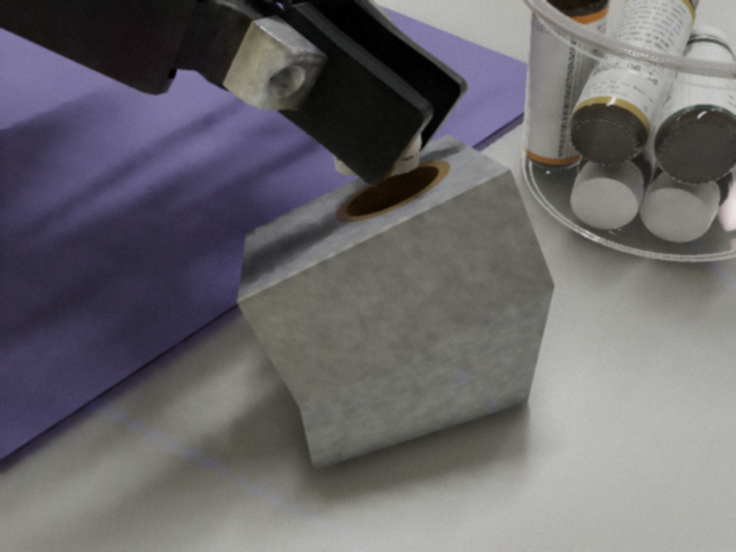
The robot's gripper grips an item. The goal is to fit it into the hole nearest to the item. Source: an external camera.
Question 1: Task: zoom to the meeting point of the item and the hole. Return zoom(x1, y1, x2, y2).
zoom(320, 60, 500, 240)
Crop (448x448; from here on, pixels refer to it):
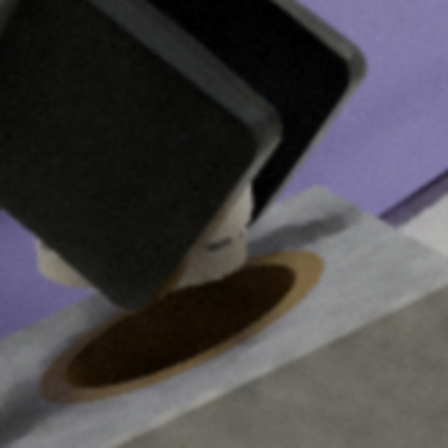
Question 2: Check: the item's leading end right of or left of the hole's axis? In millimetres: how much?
Left, 0.7 mm
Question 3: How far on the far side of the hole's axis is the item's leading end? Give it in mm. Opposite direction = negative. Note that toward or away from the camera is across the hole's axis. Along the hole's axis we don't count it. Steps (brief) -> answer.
Leading end at (142, 262), hole at (178, 324)
Gap along the axis ≈ 5.5 mm
Pushed straight in, it lands at (164, 311)
Its miss has a component of 17.9 px away from the camera
Scale that way ≈ 2.67 px/mm
Offset = 17.9 / 2.67 = 6.7 mm
=> 6.7
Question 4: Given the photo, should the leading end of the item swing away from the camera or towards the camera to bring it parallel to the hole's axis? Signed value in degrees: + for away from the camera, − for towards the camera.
-3
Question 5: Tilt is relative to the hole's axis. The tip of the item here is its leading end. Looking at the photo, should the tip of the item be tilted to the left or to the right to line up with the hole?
To the right.
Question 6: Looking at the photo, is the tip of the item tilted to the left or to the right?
To the left.
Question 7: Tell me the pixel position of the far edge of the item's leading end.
(132, 236)
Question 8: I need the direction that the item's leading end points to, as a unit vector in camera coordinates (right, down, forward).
[0.05, 0.91, 0.42]
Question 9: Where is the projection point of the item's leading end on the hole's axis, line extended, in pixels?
(155, 273)
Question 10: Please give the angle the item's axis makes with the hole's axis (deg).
22°
